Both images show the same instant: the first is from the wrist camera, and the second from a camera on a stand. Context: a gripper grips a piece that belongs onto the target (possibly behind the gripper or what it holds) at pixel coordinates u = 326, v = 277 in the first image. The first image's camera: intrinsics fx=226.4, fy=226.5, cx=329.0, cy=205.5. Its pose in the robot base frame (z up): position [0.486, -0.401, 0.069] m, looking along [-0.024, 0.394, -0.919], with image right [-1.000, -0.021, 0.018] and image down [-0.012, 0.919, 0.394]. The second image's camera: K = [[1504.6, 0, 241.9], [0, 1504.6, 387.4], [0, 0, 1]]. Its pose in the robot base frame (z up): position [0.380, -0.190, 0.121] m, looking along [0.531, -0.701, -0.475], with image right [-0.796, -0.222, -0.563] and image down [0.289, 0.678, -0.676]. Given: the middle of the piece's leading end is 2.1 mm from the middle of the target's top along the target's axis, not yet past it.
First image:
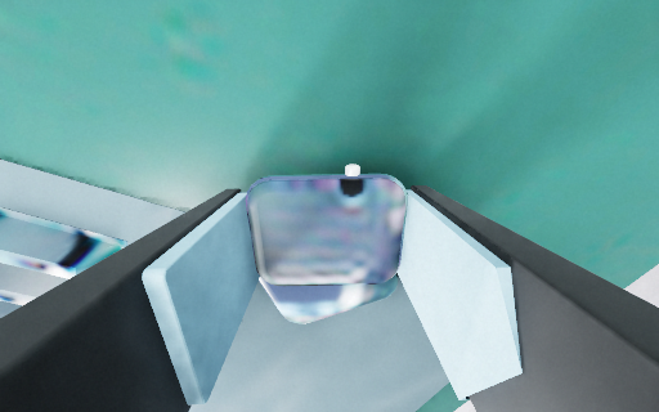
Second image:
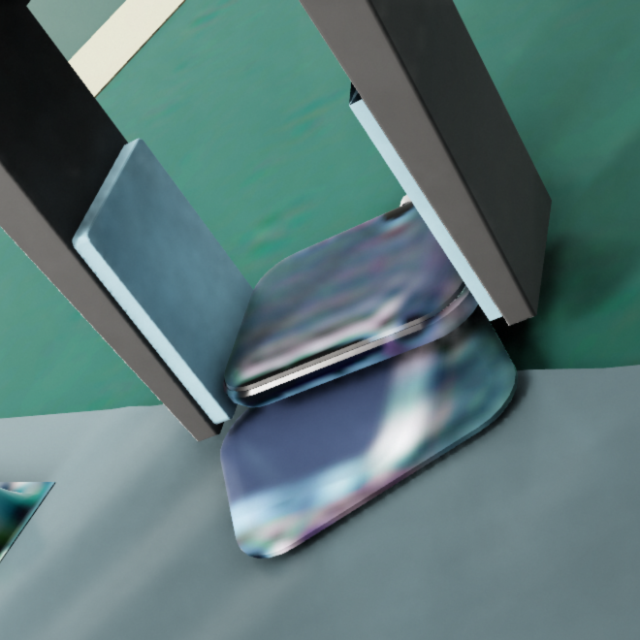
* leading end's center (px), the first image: (327, 225)
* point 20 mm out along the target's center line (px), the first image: (326, 327)
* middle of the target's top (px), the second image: (353, 409)
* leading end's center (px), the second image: (370, 303)
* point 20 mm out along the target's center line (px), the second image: (278, 314)
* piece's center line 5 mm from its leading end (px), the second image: (353, 279)
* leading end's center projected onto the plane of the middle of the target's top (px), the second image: (377, 312)
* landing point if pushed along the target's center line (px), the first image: (327, 222)

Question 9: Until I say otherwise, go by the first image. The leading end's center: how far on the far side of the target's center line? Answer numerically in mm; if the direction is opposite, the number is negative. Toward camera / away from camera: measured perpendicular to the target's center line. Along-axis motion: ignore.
-22.2

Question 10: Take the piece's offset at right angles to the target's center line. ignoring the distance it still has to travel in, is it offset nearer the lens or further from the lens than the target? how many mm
nearer the lens, 22.2 mm

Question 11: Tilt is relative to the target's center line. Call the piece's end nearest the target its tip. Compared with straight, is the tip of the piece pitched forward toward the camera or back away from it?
The tip is pitched back away from the camera.

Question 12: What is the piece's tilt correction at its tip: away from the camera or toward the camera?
The tip needs 2° toward the camera.
